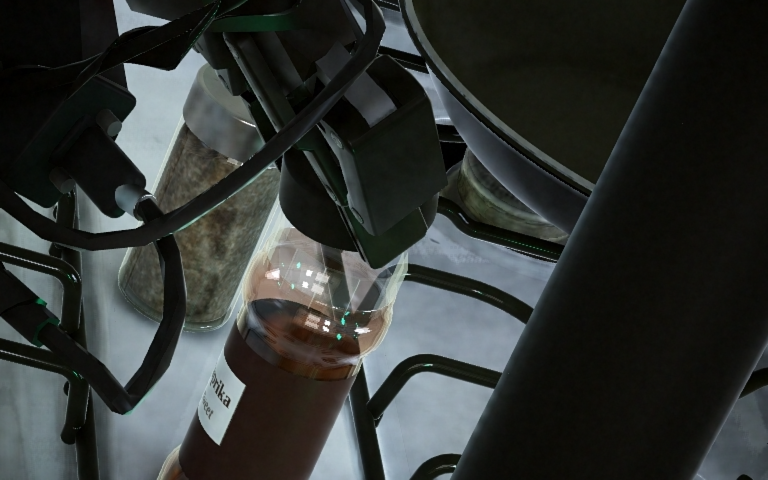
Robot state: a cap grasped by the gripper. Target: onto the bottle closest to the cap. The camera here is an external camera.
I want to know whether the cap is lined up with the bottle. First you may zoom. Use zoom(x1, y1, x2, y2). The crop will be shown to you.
zoom(240, 90, 510, 360)
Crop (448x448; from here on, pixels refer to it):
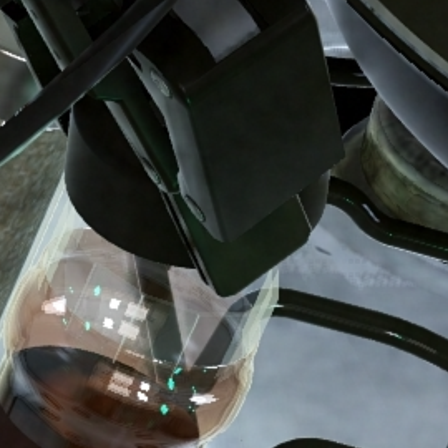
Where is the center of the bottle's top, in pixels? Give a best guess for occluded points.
(173, 248)
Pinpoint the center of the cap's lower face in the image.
(195, 183)
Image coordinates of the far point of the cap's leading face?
(223, 103)
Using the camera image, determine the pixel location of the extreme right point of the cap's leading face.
(323, 215)
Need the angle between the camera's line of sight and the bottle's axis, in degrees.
61 deg
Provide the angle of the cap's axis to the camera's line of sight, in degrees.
50 deg
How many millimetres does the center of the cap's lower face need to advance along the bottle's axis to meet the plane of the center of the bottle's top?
11.3 mm
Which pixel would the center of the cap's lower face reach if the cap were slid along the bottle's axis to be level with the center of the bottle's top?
(174, 231)
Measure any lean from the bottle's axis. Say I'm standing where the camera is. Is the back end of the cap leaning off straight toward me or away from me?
Toward
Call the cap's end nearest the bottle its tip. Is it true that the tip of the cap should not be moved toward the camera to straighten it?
No
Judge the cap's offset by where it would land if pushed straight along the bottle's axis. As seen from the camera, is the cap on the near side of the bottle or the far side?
far
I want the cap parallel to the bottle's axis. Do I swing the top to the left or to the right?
right
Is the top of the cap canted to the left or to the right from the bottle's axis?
left
